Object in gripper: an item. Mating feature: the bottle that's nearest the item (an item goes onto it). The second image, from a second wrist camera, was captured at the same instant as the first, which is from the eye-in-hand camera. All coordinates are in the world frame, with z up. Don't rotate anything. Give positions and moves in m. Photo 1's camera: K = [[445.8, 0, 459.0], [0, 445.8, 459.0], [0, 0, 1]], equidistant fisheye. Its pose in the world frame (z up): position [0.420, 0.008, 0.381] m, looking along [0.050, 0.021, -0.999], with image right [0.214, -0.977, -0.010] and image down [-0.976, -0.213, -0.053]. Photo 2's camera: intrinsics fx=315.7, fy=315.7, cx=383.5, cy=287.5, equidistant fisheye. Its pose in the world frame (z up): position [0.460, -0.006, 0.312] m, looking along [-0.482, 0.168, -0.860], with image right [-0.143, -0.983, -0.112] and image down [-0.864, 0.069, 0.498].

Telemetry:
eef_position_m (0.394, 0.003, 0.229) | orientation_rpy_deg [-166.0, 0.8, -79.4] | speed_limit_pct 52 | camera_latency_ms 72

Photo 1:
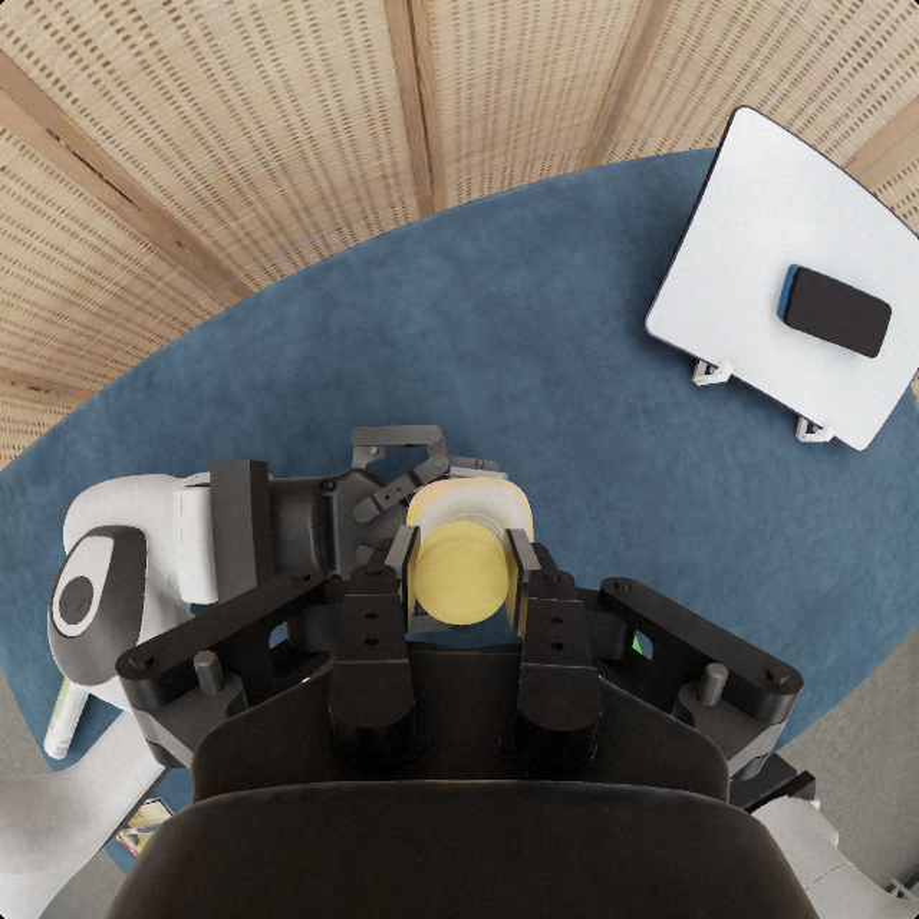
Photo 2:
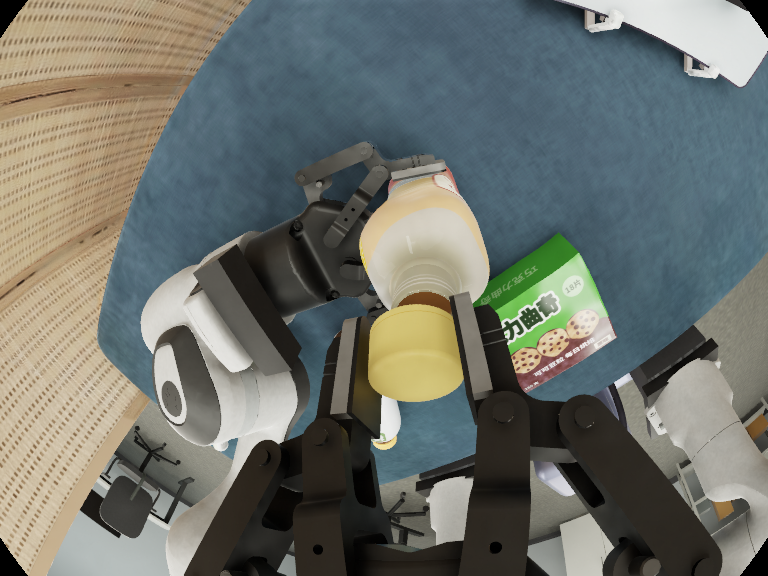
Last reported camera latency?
72 ms
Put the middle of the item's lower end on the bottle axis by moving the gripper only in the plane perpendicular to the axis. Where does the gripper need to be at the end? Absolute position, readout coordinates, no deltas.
(0.395, -0.001, 0.229)
